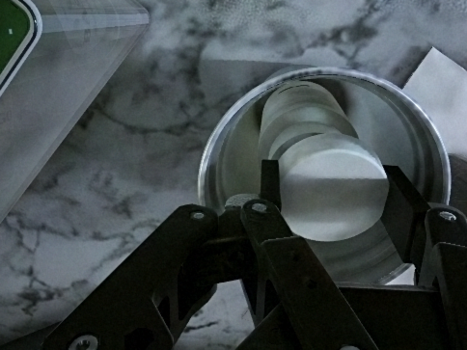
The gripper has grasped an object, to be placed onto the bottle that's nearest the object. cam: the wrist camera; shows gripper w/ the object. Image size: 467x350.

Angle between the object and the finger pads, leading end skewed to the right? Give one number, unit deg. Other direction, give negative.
-0.8
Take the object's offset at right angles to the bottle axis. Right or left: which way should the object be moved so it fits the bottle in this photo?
left
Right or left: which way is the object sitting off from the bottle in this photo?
right
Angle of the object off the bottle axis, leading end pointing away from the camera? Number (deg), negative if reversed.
-11.9
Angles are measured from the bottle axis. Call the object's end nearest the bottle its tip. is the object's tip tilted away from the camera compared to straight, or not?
no
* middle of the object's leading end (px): [326, 180]
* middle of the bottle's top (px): [313, 176]
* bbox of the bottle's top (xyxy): [267, 132, 359, 217]
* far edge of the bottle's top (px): [323, 216]
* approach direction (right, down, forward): [0.05, -0.27, 0.96]
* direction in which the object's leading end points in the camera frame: [0.01, -0.46, 0.89]
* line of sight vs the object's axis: 37.5 deg
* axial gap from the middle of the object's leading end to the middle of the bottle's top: 6.0 mm
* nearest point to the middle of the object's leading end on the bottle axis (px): [314, 181]
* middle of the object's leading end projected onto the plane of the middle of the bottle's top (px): [325, 174]
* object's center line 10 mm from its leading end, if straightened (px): [329, 190]
